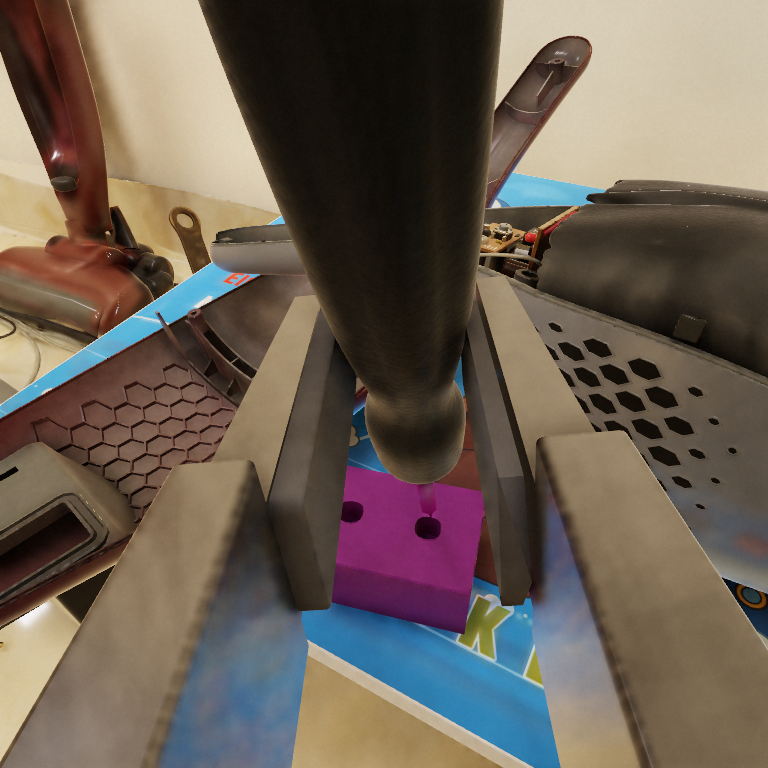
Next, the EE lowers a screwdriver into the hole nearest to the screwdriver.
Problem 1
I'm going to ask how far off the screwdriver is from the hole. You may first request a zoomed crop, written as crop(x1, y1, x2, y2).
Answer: crop(310, 430, 480, 600)
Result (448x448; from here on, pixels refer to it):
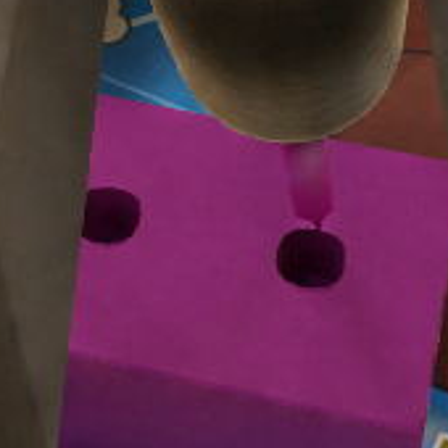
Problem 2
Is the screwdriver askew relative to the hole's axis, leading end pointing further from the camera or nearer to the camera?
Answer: further
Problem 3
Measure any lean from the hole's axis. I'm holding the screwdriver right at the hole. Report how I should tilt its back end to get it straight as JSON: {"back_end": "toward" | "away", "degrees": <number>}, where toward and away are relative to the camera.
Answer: {"back_end": "away", "degrees": 25}
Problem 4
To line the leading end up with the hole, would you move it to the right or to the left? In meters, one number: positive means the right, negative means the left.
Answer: 0.000
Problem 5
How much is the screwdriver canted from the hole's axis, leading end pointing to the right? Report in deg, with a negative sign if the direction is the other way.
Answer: 2
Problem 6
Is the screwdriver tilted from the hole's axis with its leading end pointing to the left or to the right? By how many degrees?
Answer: right, 2°
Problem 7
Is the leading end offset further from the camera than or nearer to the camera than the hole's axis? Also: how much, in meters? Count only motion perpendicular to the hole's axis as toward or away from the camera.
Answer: further, 0.002 m
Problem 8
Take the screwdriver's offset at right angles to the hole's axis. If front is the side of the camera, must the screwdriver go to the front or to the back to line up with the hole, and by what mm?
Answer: To the front, 2 mm.
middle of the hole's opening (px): [310, 257]
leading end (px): [315, 220]
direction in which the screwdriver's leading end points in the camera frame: [0.10, 0.40, 0.91]
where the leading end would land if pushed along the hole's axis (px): [313, 245]
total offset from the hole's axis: 0.002 m
